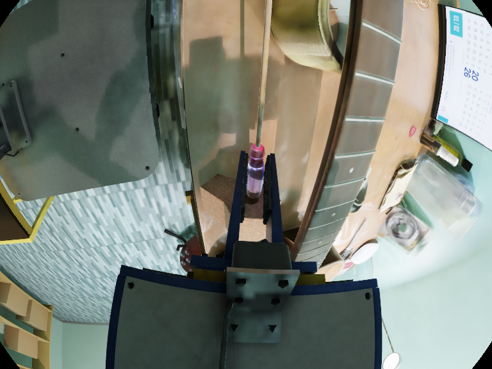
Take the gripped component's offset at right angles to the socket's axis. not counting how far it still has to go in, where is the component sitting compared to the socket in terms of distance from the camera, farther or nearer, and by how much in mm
farther, 5.6 mm
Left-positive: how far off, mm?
-2.2 mm
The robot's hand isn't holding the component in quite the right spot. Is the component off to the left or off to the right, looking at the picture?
It's off to the right.
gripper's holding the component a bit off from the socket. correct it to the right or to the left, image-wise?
to the left
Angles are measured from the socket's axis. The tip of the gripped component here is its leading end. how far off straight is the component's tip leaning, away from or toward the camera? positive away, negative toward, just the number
+7.2°
